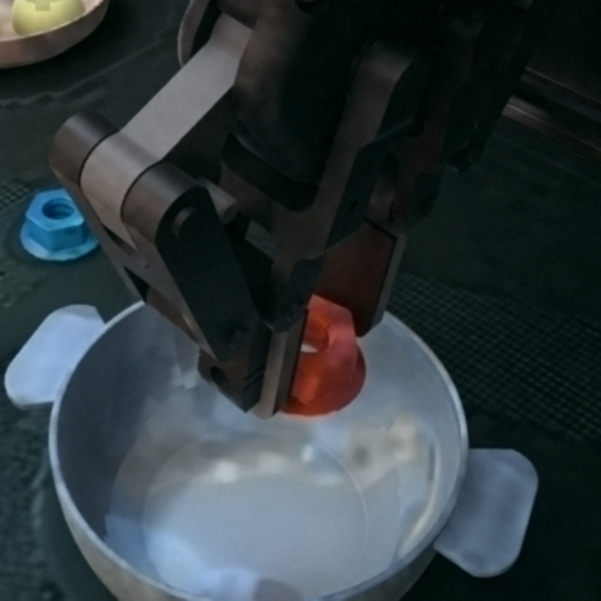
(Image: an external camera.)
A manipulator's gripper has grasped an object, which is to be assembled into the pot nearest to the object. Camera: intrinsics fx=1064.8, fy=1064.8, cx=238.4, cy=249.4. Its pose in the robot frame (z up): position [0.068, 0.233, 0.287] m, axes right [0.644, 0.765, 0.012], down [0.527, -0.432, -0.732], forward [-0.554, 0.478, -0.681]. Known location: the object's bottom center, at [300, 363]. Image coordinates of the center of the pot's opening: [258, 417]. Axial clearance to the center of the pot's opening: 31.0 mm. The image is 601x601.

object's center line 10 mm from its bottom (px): [306, 338]
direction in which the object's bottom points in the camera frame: [-0.10, 0.69, 0.72]
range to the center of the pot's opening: 29.9 cm
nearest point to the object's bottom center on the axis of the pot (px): [261, 342]

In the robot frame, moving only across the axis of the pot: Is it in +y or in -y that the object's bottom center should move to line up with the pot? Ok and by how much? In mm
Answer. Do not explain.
2.8 mm -y

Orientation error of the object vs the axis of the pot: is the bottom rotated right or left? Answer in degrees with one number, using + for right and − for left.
-5

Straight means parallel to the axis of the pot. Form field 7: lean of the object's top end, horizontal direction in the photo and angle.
Right, 5°

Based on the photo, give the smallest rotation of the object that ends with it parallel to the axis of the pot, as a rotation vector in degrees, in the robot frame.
[2, -6, 0]

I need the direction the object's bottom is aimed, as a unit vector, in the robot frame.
[-0.10, -0.03, -0.99]

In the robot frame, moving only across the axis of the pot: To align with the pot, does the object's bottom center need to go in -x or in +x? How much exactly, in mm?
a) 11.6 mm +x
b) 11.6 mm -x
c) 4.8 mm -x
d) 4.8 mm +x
b

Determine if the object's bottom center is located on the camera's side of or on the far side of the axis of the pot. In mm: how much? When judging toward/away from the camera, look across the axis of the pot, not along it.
6.3 mm to the camera's side

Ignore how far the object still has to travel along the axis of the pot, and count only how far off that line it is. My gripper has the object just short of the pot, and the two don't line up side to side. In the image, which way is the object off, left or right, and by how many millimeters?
Right, 10.1 mm

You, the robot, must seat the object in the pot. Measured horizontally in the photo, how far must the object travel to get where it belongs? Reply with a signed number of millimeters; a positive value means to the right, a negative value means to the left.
-10.1 mm

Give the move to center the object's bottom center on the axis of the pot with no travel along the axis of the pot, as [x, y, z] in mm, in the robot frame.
[-11.6, -2.8, 0.0]
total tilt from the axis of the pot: 6°
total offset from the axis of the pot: 12.0 mm
